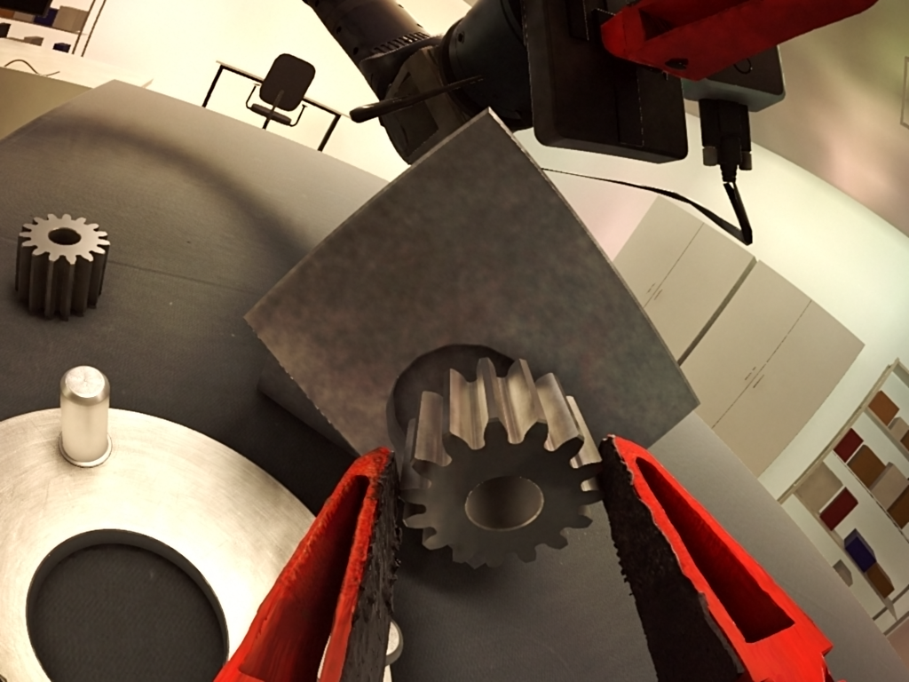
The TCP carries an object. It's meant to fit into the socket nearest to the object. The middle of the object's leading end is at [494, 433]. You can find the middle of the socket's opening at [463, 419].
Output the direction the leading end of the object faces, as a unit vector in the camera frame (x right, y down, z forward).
[-0.01, -0.39, 0.92]
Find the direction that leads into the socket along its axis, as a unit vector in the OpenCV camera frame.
[0.00, -0.18, 0.98]
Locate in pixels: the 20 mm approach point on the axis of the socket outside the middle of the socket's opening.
[464, 449]
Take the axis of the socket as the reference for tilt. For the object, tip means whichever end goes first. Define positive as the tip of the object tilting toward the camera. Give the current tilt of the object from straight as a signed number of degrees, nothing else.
12.6
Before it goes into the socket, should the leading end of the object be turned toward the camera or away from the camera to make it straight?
away
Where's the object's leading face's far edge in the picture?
[501, 494]
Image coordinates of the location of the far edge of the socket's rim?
[473, 486]
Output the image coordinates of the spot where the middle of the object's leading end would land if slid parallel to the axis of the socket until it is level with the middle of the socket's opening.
[490, 415]
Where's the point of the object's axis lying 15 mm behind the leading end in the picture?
[500, 472]
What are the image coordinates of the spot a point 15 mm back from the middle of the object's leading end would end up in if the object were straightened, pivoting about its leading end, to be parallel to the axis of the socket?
[500, 459]
